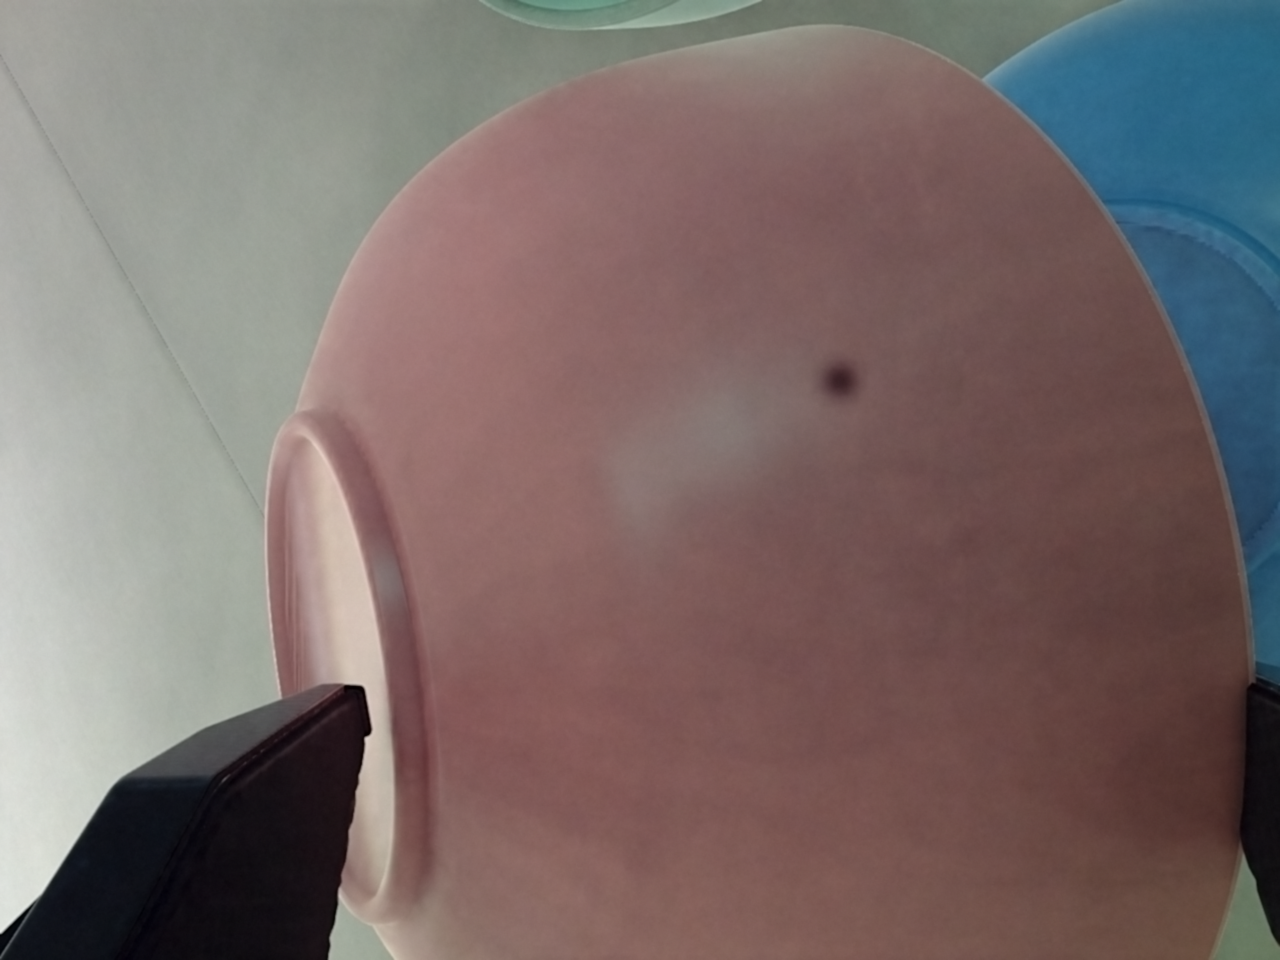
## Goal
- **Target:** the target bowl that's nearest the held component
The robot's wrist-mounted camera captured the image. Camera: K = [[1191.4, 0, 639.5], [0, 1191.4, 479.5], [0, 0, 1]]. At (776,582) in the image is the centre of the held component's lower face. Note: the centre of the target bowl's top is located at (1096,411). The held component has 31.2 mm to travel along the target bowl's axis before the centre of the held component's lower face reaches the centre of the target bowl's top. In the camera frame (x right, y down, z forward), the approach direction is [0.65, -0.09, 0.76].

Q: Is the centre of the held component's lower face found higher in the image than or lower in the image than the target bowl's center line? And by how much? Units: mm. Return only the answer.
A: 13.1 mm lower
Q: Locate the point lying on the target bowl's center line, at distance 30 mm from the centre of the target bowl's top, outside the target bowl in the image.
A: (999,422)
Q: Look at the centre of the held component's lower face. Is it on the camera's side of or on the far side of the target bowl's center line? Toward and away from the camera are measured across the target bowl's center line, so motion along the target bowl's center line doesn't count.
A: Far side
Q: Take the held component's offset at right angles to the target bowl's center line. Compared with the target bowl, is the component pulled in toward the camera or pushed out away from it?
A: Pushed out
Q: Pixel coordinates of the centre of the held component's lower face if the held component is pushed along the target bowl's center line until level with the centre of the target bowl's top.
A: (895,550)
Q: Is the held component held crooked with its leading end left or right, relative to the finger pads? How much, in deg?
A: 59 degrees right
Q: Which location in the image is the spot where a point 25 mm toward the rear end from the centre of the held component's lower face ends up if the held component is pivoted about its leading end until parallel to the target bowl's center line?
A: (651,616)
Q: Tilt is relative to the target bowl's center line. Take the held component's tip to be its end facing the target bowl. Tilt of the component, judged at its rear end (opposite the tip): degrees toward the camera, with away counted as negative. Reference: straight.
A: -21°
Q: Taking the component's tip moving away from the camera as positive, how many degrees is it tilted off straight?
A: -21°
